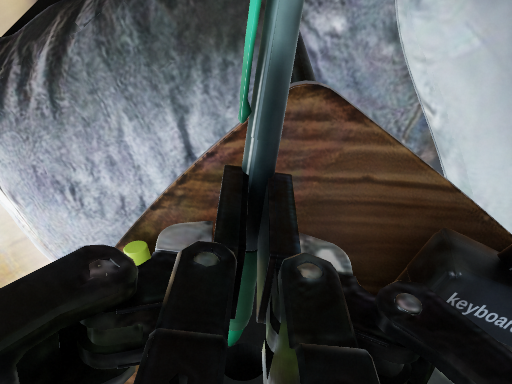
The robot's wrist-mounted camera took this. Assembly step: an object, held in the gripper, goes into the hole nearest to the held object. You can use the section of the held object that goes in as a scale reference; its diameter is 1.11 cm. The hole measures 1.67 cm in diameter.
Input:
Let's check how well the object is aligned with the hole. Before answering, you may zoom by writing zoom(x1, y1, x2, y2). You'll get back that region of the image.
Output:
zoom(180, 254, 310, 384)
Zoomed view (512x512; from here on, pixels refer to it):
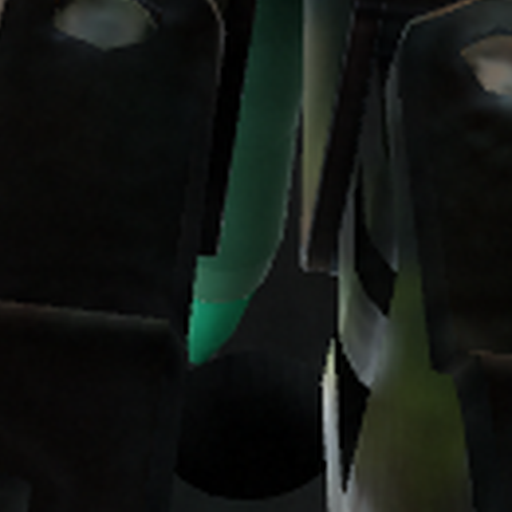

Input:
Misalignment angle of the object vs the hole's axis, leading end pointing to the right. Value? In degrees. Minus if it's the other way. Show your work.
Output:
Leading end at (197, 356)
10 mm back along its center line: (210, 278)
If it were straight, that would be at (193, 271)
The difference has a component of 16.6 px to the right
At about 11.45 px/mm, that's 16.6 / 11.45 = 1.4 mm
Its back end leans asin(1.4 / 10) = 8° that way, so its leading end points to the left
Final answer: -8

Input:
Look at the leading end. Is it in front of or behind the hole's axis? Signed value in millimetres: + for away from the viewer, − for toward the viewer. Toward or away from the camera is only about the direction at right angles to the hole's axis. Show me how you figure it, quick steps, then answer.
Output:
Leading end at (197, 356), hole at (250, 422)
Gap along the axis ≈ 2.4 mm
Pushed straight in, it lands at (198, 375)
Its miss has a component of 49.7 px away from the viewer
Scale that way ≈ 8.59 px/mm
Offset = 49.7 / 8.59 = 5.8 mm
Final answer: 5.8

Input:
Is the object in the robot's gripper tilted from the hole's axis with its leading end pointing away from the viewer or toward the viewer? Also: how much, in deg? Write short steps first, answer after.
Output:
Leading end at (197, 356)
10 mm back along its center line: (210, 278)
If it were straight, that would be at (193, 271)
The difference has a component of 6.7 px toward the viewer
At about 8.08 px/mm, that's 6.7 / 8.08 = 0.8 mm
Its back end leans asin(0.8 / 10) = 5° that way, so its leading end points away from the viewer
Final answer: Away, 5 degrees

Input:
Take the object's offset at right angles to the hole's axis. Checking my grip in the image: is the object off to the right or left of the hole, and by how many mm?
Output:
Left, 4.4 mm

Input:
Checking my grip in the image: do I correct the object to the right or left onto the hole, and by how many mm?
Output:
Right, 4.4 mm

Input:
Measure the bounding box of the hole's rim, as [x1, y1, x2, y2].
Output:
[155, 351, 344, 499]

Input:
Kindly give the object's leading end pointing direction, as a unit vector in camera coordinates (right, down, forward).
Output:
[-0.14, 0.85, 0.51]

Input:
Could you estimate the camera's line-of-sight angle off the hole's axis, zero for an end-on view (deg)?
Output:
43 degrees
